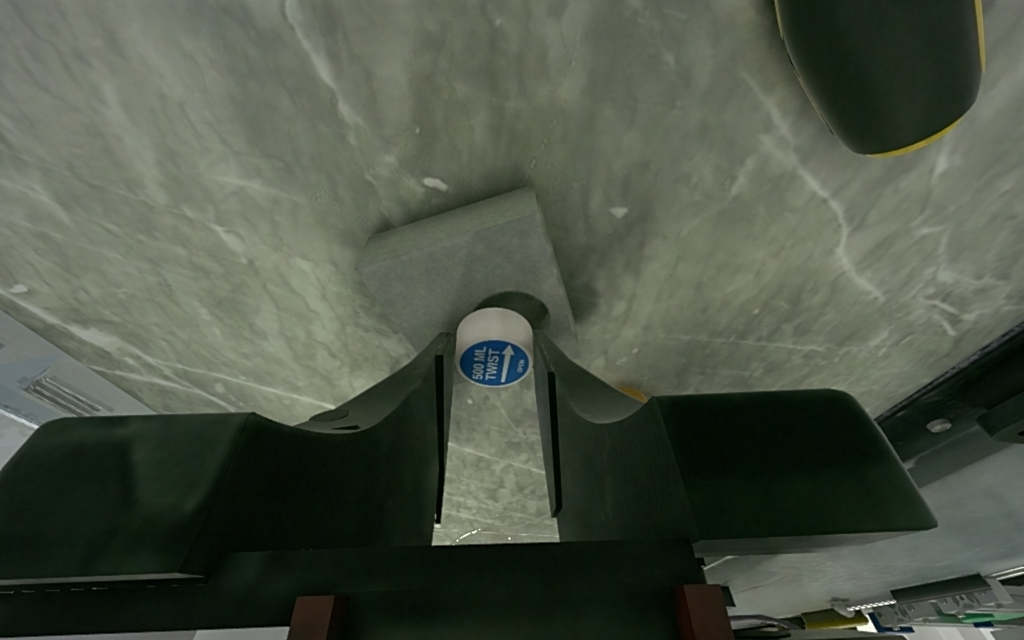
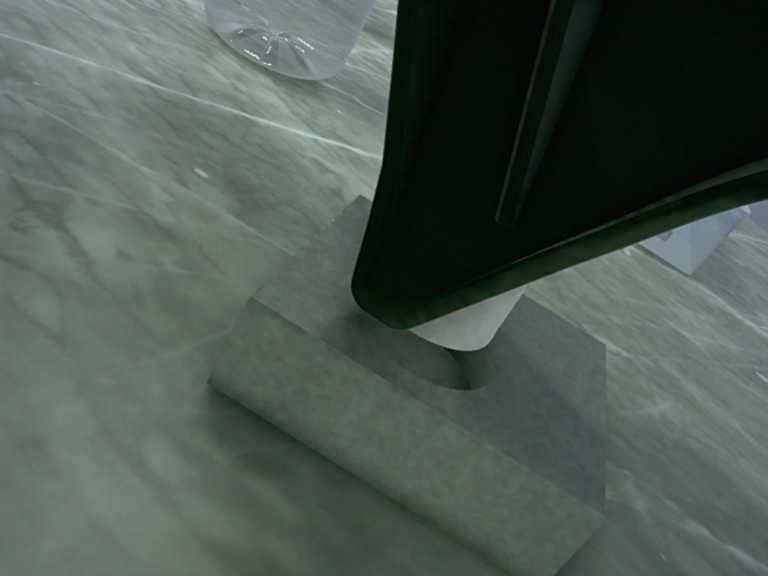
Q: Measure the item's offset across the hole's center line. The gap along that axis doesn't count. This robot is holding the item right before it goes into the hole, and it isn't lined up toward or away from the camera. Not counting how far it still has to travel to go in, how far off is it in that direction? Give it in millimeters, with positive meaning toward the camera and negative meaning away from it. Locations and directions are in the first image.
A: -5.1 mm

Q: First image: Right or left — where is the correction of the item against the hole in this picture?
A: Right

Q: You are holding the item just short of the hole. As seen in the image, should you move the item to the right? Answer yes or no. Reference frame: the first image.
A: Yes
